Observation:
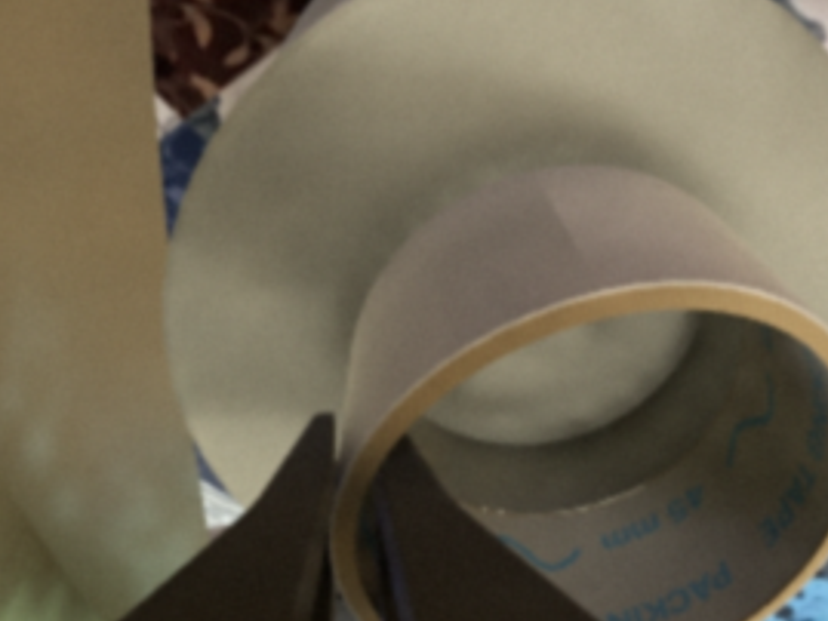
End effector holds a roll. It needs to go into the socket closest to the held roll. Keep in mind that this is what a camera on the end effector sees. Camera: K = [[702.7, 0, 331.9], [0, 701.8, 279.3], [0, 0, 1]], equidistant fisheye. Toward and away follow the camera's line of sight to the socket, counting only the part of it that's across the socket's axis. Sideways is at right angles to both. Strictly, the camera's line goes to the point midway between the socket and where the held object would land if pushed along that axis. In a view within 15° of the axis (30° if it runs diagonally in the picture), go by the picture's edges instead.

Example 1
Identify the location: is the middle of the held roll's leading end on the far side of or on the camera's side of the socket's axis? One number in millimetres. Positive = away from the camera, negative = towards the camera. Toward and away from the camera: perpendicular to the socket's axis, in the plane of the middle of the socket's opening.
-4.2
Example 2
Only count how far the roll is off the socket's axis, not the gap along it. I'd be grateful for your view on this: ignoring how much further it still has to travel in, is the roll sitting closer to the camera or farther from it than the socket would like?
closer
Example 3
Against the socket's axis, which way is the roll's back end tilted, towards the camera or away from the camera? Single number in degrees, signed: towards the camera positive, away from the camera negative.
1
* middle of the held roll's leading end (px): [565, 373]
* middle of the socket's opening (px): [564, 367]
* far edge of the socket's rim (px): [608, 500]
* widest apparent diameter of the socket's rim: 402 px
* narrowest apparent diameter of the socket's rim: 333 px
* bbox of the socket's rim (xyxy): [359, 170, 751, 513]
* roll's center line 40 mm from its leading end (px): [613, 520]
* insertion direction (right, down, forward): [0.08, -0.45, 0.89]
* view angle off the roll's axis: 36°
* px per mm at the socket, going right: 4.8
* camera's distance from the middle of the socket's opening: 14.7 cm
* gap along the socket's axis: 7.6 mm
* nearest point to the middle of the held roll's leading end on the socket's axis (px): [572, 389]
